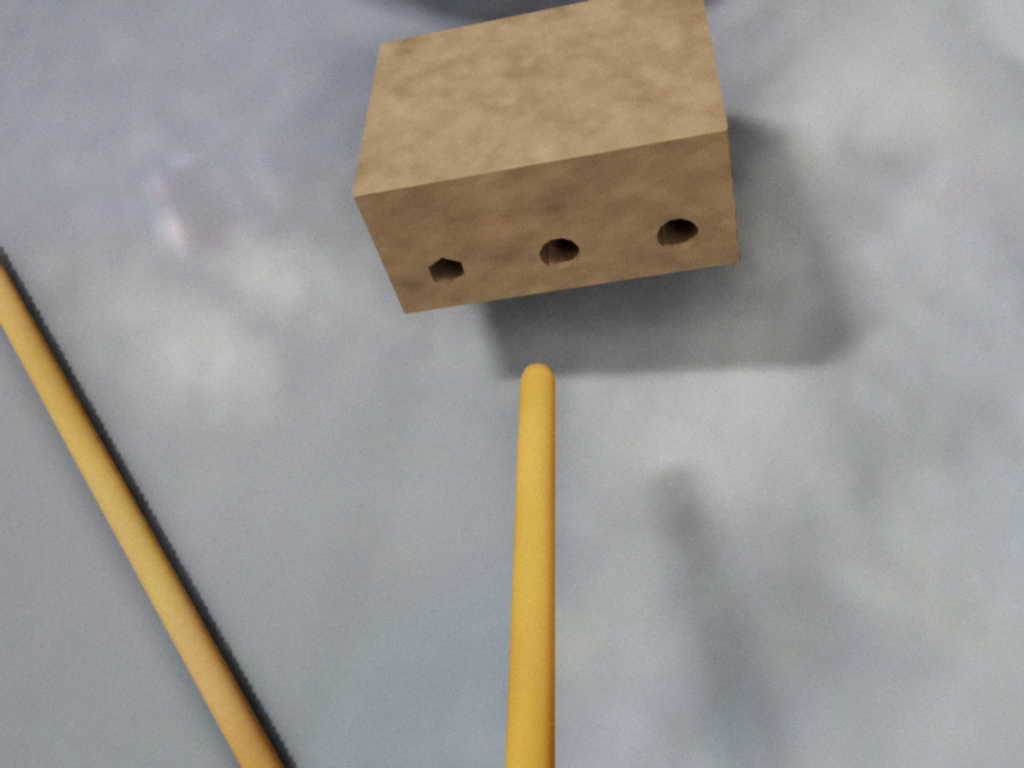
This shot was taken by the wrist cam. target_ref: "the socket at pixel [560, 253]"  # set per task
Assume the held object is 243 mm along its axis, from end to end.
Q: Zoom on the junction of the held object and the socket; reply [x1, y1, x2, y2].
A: [310, 180, 680, 550]
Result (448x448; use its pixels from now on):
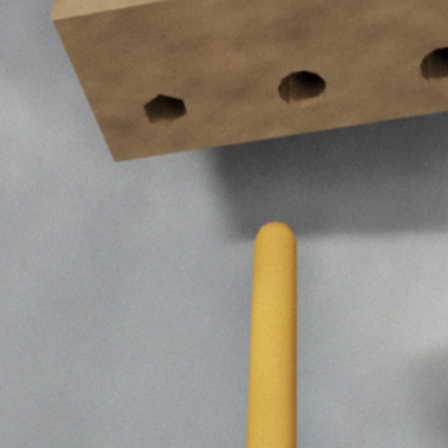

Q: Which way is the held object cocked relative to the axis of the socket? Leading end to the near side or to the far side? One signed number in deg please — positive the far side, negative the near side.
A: -2

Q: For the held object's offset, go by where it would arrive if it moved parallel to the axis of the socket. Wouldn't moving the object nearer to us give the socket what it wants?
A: Yes

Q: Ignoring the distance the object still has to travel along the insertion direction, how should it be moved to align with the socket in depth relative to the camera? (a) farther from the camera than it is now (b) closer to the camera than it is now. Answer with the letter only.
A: b

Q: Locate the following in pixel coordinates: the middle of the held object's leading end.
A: (275, 232)

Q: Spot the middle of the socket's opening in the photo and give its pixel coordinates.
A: (302, 89)

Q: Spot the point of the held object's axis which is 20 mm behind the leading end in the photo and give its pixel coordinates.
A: (273, 338)

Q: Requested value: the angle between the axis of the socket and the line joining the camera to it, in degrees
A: 42

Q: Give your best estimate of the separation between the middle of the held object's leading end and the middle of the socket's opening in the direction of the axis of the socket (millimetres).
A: 23.3

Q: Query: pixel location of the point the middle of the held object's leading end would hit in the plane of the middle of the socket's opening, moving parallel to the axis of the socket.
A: (276, 128)

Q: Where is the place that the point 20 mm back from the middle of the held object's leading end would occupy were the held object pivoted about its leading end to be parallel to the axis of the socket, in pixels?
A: (275, 336)
